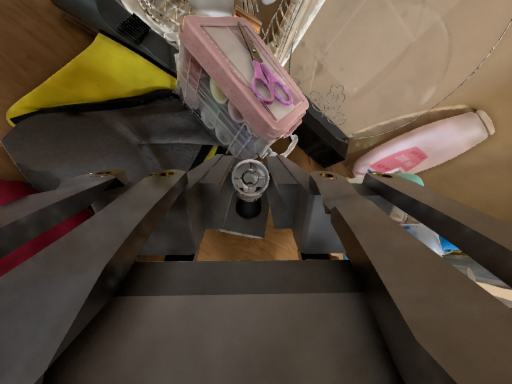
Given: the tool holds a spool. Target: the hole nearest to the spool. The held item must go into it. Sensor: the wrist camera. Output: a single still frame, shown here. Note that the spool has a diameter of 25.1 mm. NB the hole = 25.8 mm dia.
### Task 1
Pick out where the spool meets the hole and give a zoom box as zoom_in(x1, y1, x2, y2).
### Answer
zoom_in(190, 140, 290, 240)
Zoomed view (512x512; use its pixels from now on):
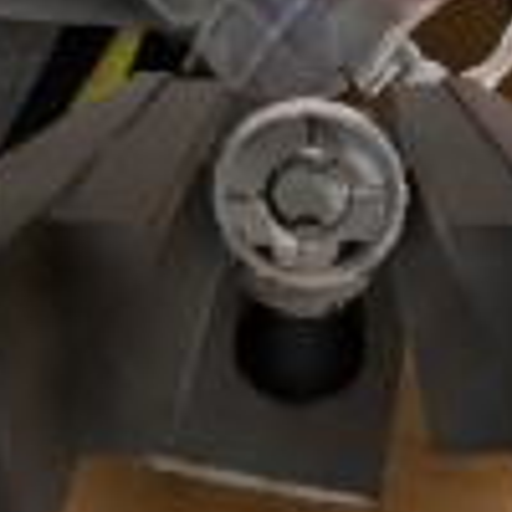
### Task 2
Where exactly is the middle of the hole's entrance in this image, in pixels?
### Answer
(299, 331)
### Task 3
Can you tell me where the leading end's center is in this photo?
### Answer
(305, 241)
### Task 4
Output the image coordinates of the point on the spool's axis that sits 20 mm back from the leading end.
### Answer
(307, 215)
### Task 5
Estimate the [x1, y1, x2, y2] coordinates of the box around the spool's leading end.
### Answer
[229, 168, 381, 316]
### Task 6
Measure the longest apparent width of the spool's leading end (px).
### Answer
151 px
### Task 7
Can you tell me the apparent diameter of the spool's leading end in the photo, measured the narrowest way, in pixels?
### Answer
147 px
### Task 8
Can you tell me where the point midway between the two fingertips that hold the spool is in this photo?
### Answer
(307, 157)
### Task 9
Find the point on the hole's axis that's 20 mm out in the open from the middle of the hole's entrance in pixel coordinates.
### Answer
(299, 301)
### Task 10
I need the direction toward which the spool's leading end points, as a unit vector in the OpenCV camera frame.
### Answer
[-0.05, 0.15, 0.99]
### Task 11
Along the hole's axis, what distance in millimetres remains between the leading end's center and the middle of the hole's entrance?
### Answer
Unclear from nearly end-on: about 7 to 22 mm. A look from the side would settle it.
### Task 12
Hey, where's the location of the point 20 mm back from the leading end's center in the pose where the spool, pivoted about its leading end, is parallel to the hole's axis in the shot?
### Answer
(306, 192)
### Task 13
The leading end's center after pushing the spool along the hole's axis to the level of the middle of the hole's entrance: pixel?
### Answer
(305, 269)
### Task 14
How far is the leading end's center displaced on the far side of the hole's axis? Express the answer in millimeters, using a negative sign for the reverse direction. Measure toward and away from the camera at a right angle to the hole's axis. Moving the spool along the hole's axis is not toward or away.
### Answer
11.8
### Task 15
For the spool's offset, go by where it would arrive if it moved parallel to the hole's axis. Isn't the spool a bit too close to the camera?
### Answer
No
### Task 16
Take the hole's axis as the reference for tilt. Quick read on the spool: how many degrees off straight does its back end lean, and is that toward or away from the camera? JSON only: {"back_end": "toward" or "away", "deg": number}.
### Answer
{"back_end": "toward", "deg": 10}
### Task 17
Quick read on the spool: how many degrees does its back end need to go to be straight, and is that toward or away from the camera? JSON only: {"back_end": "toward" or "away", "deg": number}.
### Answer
{"back_end": "away", "deg": 10}
